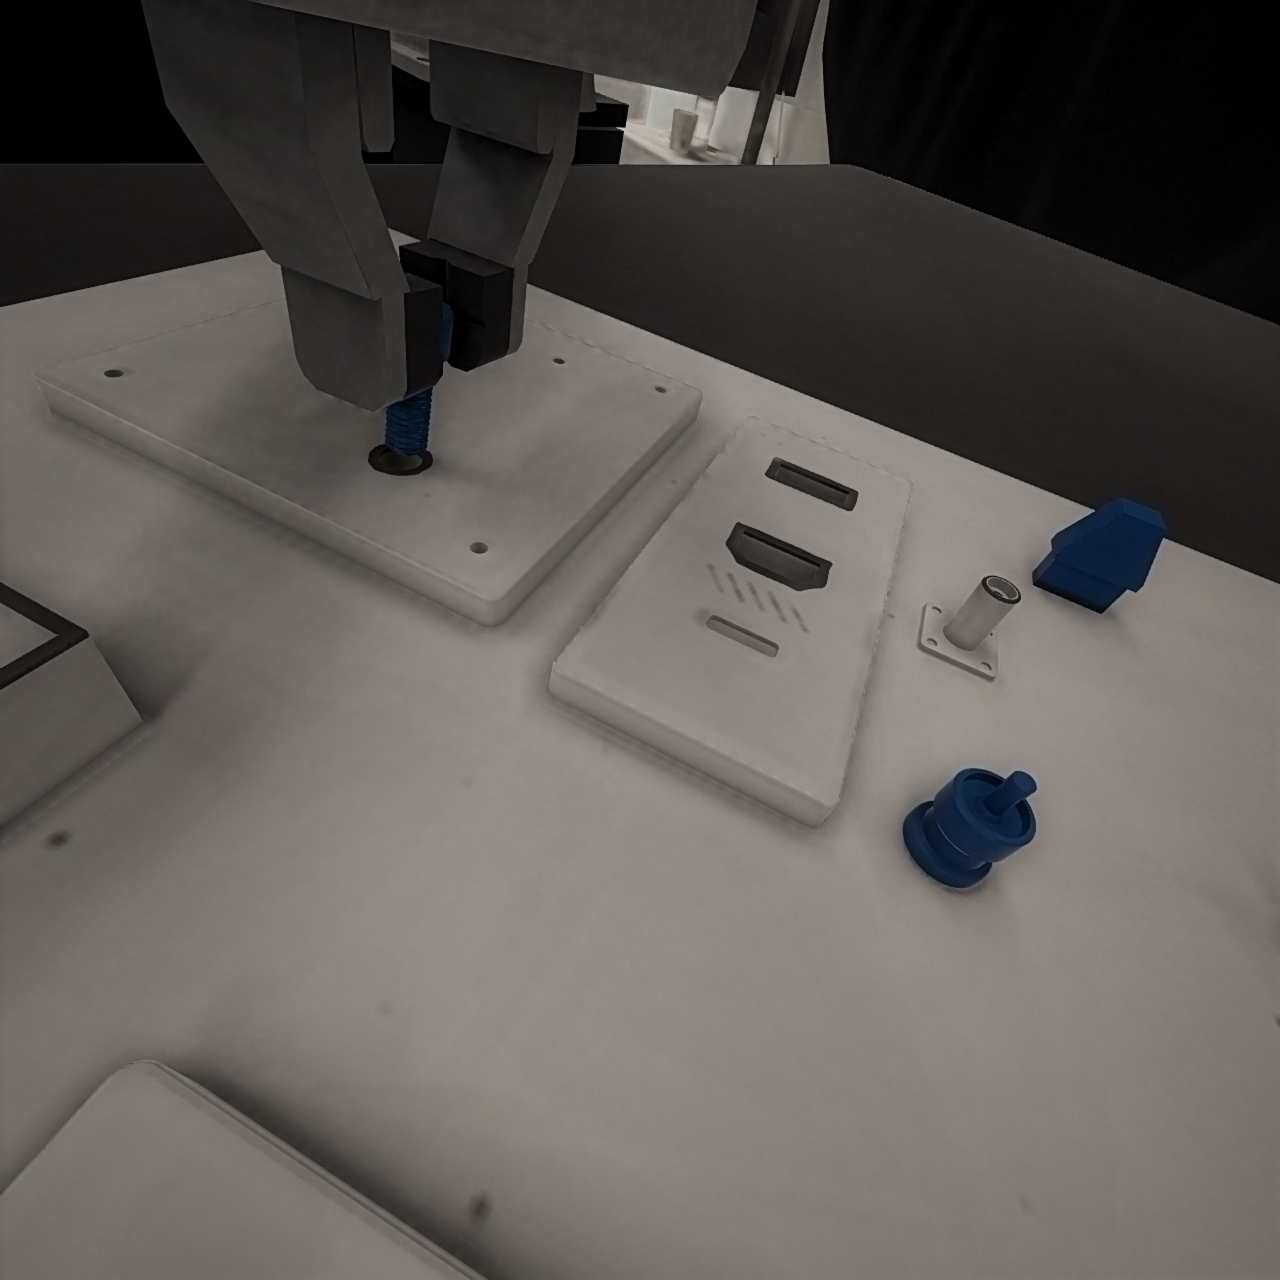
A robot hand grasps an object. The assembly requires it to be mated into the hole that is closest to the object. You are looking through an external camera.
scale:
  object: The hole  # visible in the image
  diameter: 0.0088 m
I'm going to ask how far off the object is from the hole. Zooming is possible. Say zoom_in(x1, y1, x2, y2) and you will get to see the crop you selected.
zoom_in(340, 400, 470, 530)
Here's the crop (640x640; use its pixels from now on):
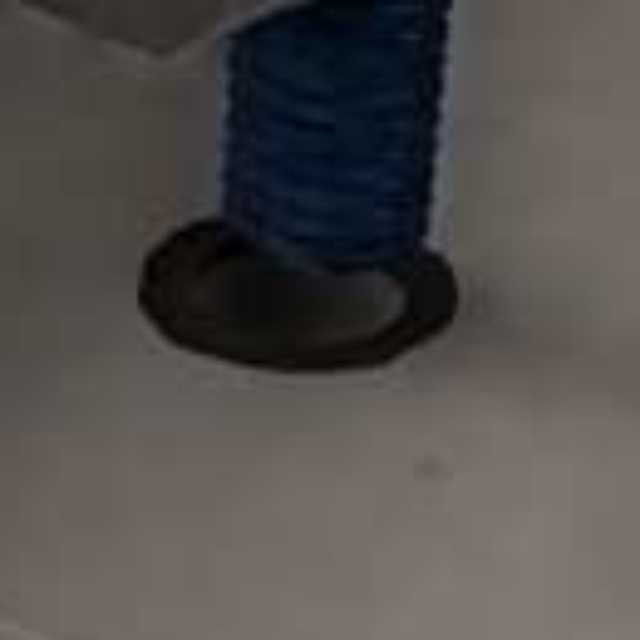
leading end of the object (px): (326, 223)
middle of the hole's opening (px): (298, 287)
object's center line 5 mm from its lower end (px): (333, 115)
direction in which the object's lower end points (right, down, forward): [-0.31, 0.66, 0.68]
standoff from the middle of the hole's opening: 4.4 mm
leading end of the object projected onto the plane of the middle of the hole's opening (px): (332, 316)
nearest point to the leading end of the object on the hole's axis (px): (291, 194)
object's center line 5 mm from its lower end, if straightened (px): (318, 113)
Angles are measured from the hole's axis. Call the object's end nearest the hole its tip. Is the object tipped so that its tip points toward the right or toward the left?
Its tip points toward the left.
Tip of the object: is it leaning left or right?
Left.
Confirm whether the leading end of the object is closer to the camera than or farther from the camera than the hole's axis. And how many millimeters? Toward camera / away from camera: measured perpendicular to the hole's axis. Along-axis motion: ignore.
2.1 mm closer
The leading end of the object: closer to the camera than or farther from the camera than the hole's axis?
closer
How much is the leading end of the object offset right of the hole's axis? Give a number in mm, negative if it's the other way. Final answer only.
+1.3
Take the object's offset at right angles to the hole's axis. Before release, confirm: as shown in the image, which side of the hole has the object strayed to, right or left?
Right
